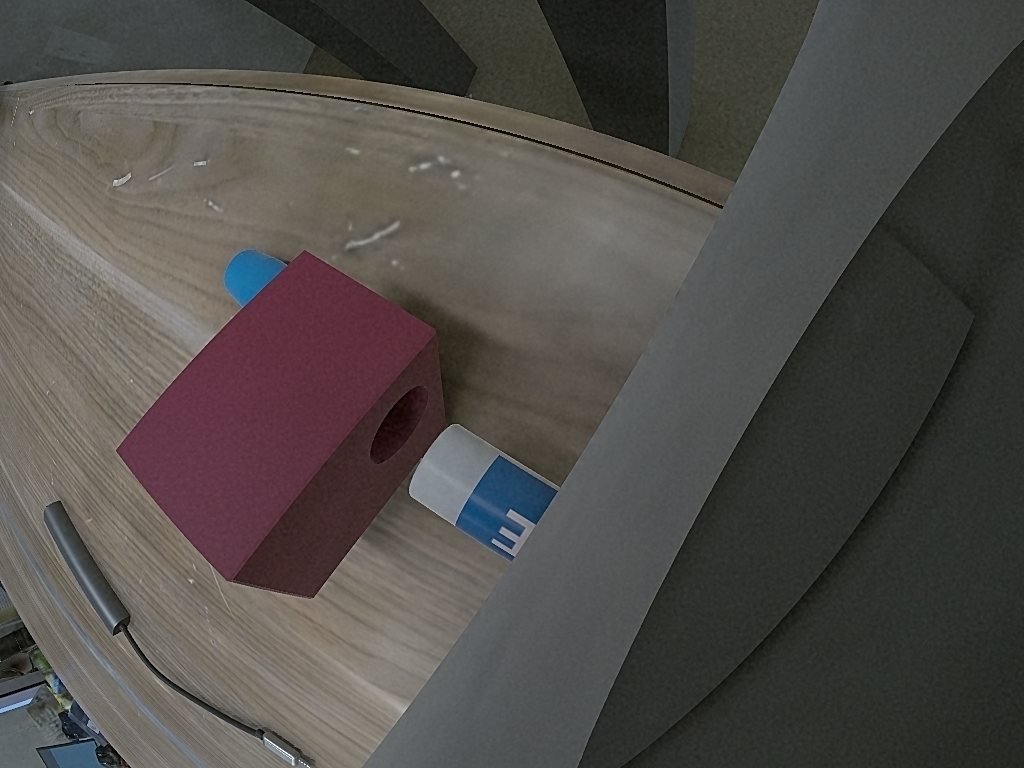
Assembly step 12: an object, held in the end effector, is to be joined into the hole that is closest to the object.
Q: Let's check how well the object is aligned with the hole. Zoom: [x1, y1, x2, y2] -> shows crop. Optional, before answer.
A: [280, 270, 580, 570]
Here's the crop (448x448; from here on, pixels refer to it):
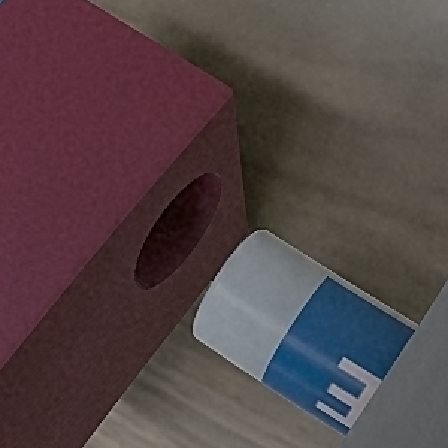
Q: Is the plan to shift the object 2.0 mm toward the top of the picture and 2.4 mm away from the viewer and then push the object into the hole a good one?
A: Yes. It's already straight, so go ahead.
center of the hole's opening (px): [179, 231]
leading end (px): [228, 282]
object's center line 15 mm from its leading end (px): [316, 339]
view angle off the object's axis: 77 degrees
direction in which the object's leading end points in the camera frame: [-0.85, -0.51, 0.17]
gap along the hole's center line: 11.4 mm
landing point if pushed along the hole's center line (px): [167, 239]
